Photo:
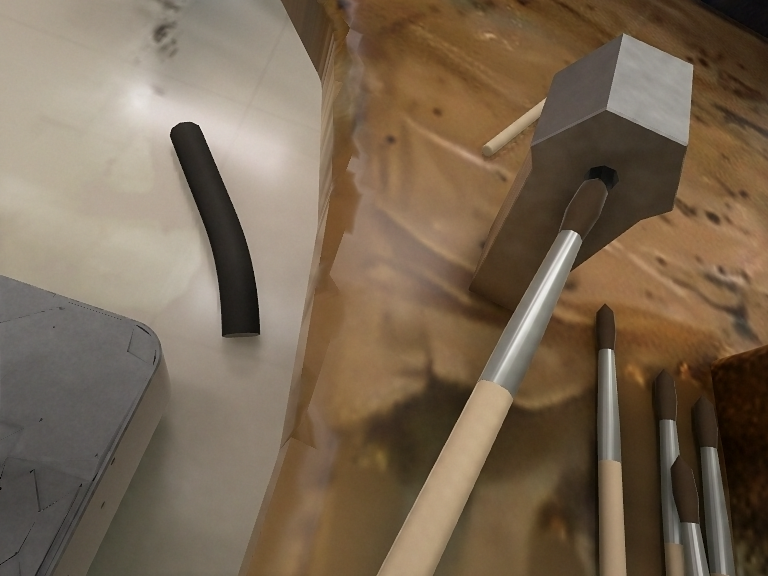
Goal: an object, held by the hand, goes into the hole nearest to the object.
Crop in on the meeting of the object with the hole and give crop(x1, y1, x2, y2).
crop(550, 120, 700, 270)
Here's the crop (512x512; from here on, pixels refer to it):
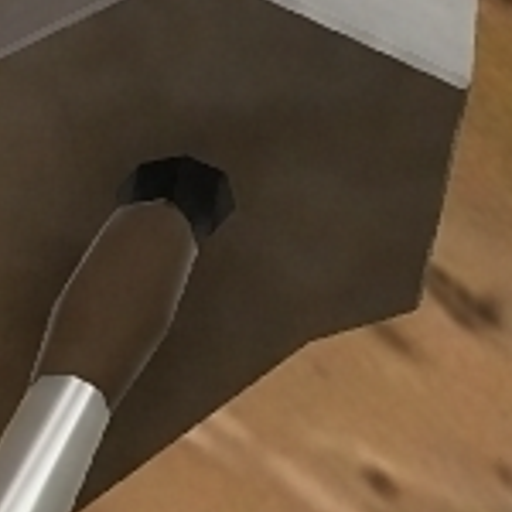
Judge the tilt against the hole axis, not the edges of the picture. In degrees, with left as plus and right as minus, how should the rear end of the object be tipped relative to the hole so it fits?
-9°
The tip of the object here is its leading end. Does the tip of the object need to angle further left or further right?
Further left
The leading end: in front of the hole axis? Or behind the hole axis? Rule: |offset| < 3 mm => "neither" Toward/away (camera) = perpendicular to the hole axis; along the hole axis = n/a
neither
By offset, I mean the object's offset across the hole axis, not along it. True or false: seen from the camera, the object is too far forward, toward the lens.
True
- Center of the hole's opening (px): [174, 200]
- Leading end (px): [169, 197]
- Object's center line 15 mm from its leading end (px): [87, 365]
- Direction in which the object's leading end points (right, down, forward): [0.51, -0.73, 0.45]
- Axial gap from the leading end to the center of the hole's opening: 3 mm
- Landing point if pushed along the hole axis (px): [175, 169]
